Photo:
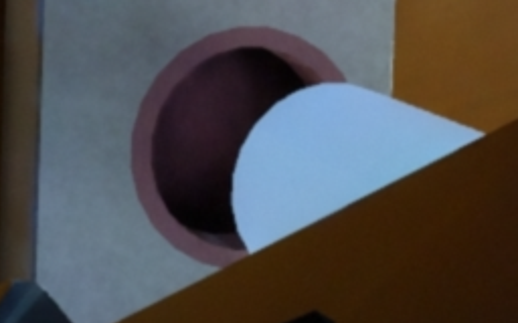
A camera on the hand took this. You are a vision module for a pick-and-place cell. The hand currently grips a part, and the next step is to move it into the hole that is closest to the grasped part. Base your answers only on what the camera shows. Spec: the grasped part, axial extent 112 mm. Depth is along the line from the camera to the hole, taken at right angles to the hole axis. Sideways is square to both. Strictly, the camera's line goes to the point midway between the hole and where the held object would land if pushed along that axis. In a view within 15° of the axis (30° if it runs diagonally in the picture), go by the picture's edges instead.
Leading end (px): (327, 185)
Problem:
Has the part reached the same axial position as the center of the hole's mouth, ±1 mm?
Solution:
No
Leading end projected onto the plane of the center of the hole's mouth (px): (283, 164)
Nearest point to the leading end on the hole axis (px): (292, 168)
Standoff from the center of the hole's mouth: 21 mm
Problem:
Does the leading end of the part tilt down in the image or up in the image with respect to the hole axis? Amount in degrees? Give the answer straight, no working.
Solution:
1.6 degrees up
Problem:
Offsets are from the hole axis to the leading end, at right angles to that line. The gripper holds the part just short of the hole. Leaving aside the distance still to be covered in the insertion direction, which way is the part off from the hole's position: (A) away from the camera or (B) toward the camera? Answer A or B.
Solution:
A
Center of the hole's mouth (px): (250, 148)
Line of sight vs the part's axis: 19.2 degrees
